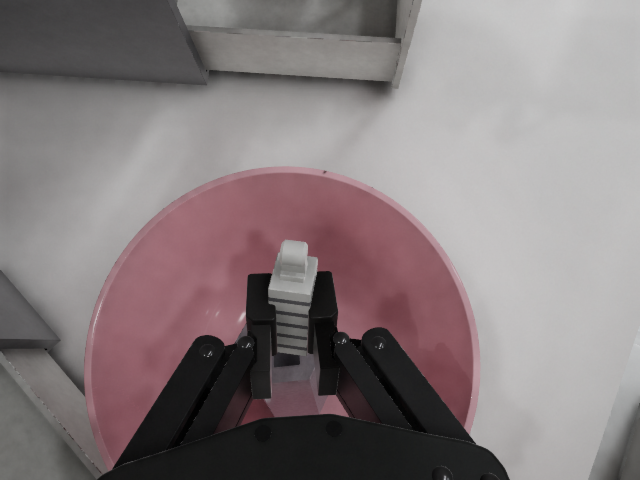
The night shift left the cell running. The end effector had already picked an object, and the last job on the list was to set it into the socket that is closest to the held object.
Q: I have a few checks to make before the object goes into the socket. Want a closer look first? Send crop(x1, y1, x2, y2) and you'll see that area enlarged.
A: crop(120, 150, 450, 480)
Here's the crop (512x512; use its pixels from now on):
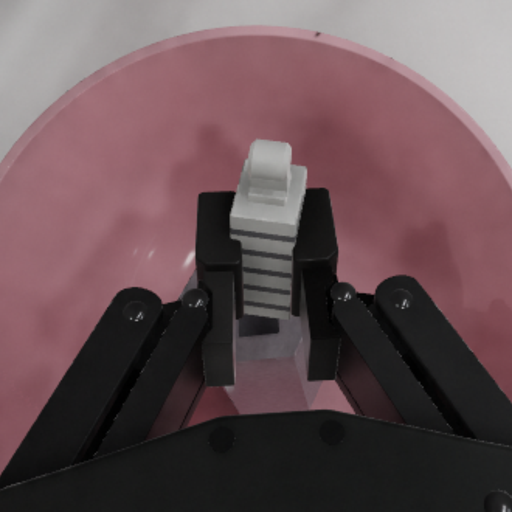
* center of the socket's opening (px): (250,295)
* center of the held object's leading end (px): (268,275)
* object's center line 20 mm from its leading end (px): (269,216)
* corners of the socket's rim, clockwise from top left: (223,260), (274,254), (279,333), (225,338)
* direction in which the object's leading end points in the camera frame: [-0.04, 0.69, 0.73]
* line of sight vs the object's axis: 34°
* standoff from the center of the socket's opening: 36.2 mm
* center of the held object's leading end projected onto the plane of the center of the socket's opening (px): (286,336)

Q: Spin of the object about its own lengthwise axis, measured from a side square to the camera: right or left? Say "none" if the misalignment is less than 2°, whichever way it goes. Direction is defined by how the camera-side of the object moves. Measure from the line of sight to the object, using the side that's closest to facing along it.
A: left

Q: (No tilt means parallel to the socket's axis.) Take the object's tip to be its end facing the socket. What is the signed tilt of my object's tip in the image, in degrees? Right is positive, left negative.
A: -10°

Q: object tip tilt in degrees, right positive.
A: -10

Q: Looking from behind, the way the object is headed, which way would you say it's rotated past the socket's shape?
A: Clockwise.

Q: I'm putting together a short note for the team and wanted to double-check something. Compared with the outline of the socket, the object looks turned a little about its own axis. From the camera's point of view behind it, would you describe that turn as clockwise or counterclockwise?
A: Clockwise

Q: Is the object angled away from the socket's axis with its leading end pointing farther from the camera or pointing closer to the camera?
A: closer

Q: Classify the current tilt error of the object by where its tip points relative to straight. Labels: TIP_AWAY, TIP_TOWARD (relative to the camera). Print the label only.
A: TIP_TOWARD

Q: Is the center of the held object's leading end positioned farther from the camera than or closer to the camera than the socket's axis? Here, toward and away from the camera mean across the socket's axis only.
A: closer

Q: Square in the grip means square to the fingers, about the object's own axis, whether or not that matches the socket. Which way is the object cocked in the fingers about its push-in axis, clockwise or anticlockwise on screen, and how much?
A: clockwise, 13°
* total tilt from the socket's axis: 12°
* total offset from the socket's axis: 14.6 mm
